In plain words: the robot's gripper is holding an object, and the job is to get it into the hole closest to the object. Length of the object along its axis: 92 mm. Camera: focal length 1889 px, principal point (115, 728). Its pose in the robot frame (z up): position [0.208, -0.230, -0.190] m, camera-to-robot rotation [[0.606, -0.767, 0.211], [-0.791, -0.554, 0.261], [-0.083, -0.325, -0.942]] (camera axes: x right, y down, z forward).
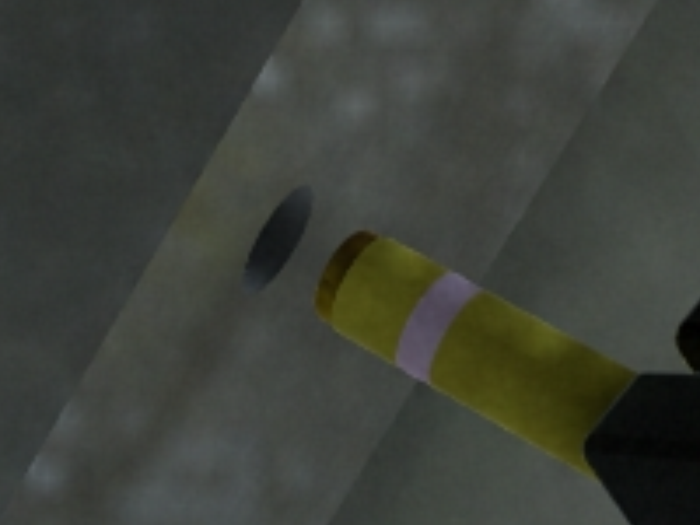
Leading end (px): (340, 272)
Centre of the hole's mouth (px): (278, 240)
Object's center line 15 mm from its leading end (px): (502, 363)
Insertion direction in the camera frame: [-0.79, -0.55, 0.26]
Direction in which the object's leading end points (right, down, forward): [-0.76, -0.54, 0.36]
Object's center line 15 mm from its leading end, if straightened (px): (503, 369)
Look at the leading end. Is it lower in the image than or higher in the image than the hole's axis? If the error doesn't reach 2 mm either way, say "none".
none
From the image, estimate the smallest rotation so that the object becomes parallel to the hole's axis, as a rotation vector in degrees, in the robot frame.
[6, 0, 1]
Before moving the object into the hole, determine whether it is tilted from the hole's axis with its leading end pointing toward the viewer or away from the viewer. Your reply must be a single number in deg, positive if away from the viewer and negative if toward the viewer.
5.7
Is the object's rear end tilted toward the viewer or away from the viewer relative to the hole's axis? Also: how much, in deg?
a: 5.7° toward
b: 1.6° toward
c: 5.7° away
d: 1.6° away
a
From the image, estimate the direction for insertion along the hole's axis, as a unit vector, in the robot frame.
[0.00, 1.00, 0.00]
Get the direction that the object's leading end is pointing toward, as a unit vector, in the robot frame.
[0.03, 0.99, -0.10]
